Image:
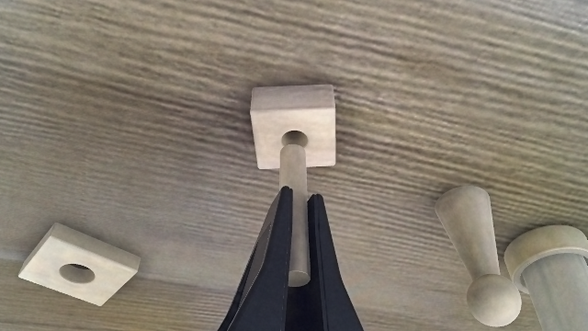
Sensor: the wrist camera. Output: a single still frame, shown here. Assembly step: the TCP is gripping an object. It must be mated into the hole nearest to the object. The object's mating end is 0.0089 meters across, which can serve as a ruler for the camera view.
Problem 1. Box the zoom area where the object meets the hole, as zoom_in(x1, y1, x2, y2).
zoom_in(180, 50, 380, 250)
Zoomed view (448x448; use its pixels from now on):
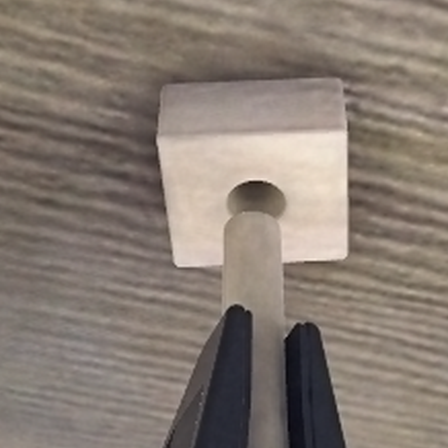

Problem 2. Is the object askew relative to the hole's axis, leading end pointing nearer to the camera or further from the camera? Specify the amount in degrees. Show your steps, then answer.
Leading end at (252, 228)
30 mm back along its center line: (255, 390)
If it were straight, that would be at (252, 379)
The difference has a component of 12.3 px further from the camera
At about 4.81 px/mm, that's 12.3 / 4.81 = 2.6 mm
Its tail end leans asin(2.6 / 30) = 5° that way, so its leading end points nearer to the camera
So: Nearer, 5 deg

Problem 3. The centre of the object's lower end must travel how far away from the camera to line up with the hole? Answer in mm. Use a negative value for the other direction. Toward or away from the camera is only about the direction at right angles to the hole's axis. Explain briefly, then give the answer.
Leading end at (252, 228), hole at (256, 205)
Gap along the axis ≈ 13.5 mm
Pushed straight in, it lands at (251, 173)
Its miss has a component of 32.3 px nearer to the camera
Scale that way ≈ 4.68 px/mm
Offset = 32.3 / 4.68 = 6.9 mm
So: 6.9

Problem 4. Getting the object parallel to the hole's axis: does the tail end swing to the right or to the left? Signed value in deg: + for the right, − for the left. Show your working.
Leading end at (252, 228)
30 mm back along its center line: (255, 390)
If it were straight, that would be at (252, 379)
The difference has a component of 2.5 px to the right
At about 7.42 px/mm, that's 2.5 / 7.42 = 0.3 mm
Its tail end leans asin(0.3 / 30) = 1° that way, so its leading end points to the left
So: -1

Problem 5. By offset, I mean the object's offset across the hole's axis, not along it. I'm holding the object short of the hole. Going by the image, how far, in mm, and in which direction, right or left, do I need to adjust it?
0.7 mm, right

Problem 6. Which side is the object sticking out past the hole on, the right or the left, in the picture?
left

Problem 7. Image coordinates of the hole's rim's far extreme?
(256, 227)

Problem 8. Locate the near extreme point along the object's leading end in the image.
(251, 208)

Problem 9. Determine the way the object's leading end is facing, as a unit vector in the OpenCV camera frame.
[-0.02, -0.75, 0.66]

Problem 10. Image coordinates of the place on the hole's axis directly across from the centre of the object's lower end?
(256, 261)
